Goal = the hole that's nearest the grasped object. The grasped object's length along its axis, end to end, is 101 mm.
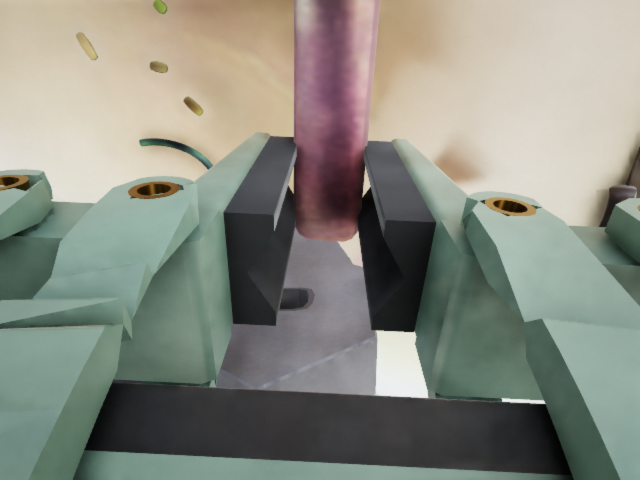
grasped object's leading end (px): [328, 238]
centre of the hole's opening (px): [276, 299]
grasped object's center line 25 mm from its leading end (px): [331, 151]
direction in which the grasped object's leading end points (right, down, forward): [-0.03, 0.88, 0.47]
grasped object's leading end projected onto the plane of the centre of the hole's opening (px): [329, 284]
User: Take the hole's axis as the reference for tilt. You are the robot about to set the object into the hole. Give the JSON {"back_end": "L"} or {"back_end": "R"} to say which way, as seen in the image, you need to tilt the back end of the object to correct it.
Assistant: {"back_end": "L"}
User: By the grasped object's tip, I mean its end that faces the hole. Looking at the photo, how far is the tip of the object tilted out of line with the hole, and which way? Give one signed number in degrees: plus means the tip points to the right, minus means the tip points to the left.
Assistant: -4.0°
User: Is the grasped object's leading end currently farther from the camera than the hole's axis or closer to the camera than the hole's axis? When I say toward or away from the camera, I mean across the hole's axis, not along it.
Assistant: farther
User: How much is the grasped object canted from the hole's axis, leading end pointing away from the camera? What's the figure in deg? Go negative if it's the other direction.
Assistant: -0.4
